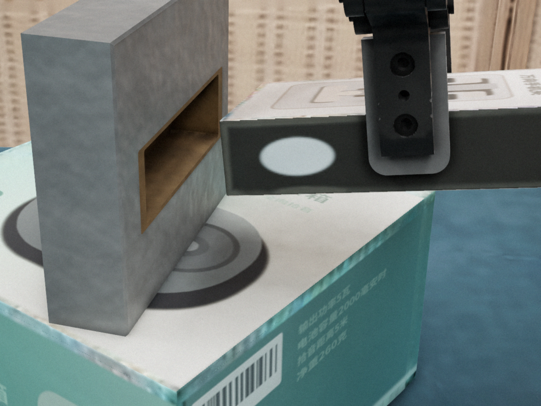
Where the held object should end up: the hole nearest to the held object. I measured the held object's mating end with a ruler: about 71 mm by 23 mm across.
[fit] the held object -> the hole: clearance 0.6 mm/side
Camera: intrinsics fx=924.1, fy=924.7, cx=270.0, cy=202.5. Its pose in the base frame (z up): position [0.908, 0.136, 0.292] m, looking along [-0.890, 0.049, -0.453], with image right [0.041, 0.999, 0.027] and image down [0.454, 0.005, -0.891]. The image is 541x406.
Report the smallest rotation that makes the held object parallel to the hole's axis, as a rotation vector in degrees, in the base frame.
[-8, 2, -6]
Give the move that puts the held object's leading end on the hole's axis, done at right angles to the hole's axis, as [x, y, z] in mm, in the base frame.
[2.6, -0.8, -4.7]
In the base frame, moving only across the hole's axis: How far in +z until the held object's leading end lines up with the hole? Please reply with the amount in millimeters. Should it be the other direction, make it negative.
-4.7
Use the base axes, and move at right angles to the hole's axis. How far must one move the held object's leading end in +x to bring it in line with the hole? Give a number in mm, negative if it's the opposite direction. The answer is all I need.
2.6
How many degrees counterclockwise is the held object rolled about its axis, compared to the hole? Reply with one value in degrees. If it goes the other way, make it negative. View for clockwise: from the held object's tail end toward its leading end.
-10
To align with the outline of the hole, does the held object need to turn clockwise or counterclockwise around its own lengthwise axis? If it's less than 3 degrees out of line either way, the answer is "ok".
counterclockwise
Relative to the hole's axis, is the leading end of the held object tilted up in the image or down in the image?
down
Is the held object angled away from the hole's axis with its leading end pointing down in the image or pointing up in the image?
down
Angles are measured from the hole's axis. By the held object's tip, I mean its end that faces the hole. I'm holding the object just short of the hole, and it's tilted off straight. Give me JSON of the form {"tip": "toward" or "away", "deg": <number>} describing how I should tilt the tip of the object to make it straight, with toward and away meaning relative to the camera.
{"tip": "away", "deg": 2}
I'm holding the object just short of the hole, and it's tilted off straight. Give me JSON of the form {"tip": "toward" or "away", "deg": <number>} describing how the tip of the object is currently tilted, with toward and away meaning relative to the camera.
{"tip": "toward", "deg": 2}
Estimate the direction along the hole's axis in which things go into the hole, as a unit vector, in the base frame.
[-0.29, -0.96, 0.00]
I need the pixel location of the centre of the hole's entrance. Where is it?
(185, 142)
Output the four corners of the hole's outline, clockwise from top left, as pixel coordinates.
(218, 73), (218, 136), (146, 223), (144, 150)
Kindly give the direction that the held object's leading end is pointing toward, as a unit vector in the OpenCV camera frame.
[-0.98, 0.03, 0.19]
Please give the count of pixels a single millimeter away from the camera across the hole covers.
0.9
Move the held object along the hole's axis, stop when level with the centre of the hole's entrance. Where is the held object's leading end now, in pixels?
(188, 126)
